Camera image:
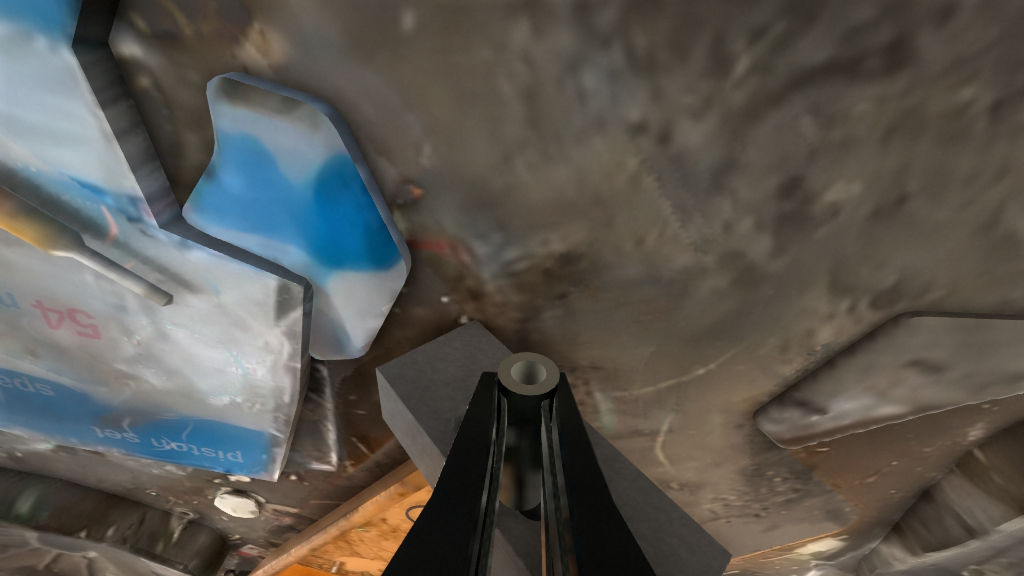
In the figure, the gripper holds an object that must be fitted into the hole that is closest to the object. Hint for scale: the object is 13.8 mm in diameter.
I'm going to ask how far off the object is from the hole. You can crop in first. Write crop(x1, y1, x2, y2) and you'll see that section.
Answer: crop(340, 266, 650, 576)
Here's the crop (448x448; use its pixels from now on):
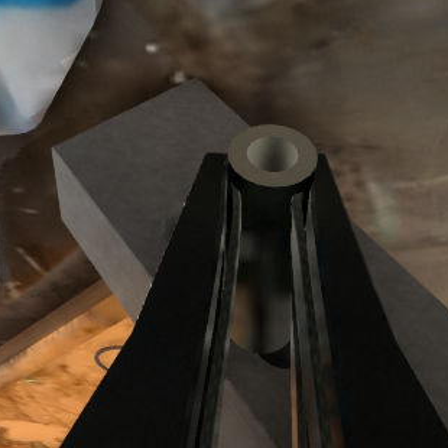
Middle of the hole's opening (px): [283, 332]
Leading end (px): [260, 317]
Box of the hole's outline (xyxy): [249, 298, 316, 368]
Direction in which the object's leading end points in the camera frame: [-0.03, 0.86, 0.51]
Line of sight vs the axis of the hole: 26°
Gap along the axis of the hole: 1.44 cm
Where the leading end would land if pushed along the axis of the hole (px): [251, 350]
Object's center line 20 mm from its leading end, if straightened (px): [275, 262]

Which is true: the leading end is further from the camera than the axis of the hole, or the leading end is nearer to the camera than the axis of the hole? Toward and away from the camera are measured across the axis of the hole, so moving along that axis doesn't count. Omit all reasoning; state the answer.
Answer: Nearer

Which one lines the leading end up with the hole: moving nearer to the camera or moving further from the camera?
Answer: Further

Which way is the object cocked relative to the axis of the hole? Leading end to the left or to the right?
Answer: Right

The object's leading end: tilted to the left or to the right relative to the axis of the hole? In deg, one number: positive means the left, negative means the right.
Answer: -7

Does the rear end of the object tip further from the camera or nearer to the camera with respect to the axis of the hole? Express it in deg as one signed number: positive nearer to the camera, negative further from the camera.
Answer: -6

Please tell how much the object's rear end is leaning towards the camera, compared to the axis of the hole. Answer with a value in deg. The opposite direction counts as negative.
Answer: -6
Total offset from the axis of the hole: 0.80 cm
